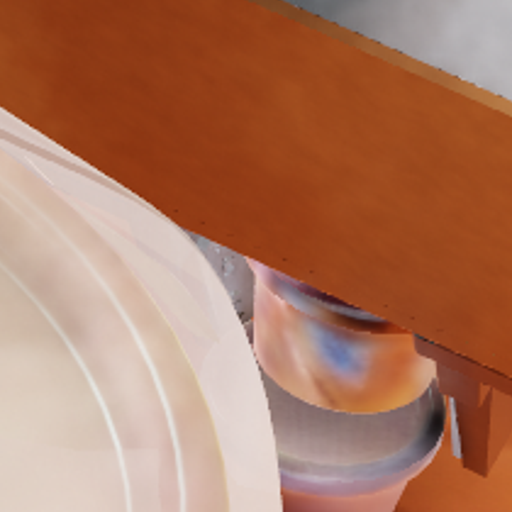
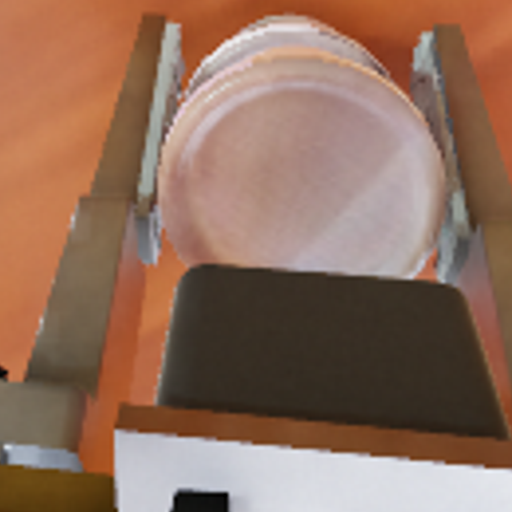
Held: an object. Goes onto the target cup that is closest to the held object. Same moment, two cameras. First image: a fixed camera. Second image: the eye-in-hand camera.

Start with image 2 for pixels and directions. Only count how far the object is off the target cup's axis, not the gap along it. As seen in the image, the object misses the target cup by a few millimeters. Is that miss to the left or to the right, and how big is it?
To the right, 0.7 mm
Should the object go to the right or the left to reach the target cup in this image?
The left
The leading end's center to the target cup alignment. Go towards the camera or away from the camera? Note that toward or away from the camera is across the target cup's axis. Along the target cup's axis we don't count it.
away
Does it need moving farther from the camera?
Yes.
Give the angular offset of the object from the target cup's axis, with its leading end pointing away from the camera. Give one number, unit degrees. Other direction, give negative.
4
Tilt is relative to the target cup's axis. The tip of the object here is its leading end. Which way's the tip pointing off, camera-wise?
Away from the camera.
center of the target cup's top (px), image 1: (324, 390)
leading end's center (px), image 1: (342, 359)
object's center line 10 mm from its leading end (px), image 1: (353, 311)
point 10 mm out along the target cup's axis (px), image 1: (334, 345)
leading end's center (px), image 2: (294, 126)
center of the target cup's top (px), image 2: (291, 139)
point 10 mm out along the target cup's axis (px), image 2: (293, 167)
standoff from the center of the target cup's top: 3.8 mm
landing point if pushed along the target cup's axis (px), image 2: (293, 116)
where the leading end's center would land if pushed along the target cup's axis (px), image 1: (338, 376)
